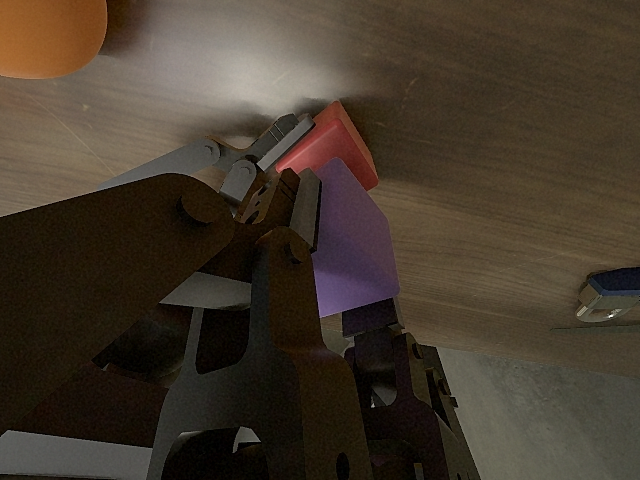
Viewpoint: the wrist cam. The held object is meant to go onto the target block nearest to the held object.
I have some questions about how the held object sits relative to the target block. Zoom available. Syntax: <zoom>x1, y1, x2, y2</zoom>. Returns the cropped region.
<zoom>180, 100, 440, 360</zoom>
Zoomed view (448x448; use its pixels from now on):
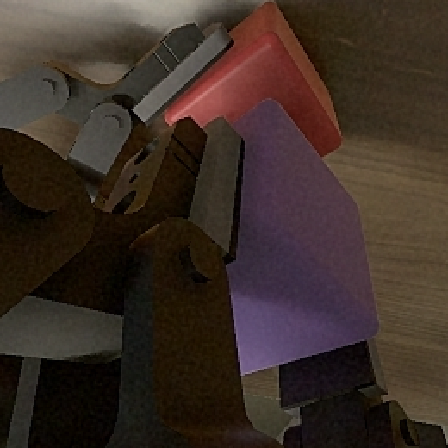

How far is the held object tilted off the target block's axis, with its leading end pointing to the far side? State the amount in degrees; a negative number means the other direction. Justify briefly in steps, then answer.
If it were straight, the held object would be seen about 35° from end-on
It's seen about 39° from end-on
Its rear end leans 39 - 35 = 4° to the far side, so its leading end points to the near side
Answer: -4

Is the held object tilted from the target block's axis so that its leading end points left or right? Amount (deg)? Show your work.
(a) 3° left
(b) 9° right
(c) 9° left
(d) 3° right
Leading end at (256, 192)
30 mm back along its center line: (247, 276)
If it were straight, that would be at (254, 271)
The difference has a component of 6.5 px left
At about 4.53 px/mm, that's 6.5 / 4.53 = 1.4 mm
Its rear end leans asin(1.4 / 30) = 3° that way, so its leading end points right
Answer: d

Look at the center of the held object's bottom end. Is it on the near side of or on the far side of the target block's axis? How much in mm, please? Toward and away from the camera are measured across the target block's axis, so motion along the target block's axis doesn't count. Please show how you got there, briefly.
Leading end at (256, 192), target block at (255, 133)
Gap along the axis ≈ 22.3 mm
Pushed straight on, it lands at (257, 151)
Its miss has a component of 18.6 px to the far side
Scale that way ≈ 2.91 px/mm
Offset = 18.6 / 2.91 = 6.4 mm
Answer: 6.4 mm to the far side

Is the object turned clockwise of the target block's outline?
No.

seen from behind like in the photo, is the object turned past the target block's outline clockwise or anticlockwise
anticlockwise

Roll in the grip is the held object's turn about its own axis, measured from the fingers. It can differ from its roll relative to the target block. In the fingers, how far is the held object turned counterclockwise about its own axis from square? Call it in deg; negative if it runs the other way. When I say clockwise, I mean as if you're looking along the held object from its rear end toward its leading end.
1
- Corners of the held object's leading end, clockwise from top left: (153, 178), (271, 91), (360, 205), (246, 260)
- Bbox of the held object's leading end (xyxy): [153, 91, 360, 260]
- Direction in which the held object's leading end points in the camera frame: [0.09, -0.71, 0.69]
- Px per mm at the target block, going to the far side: 3.0
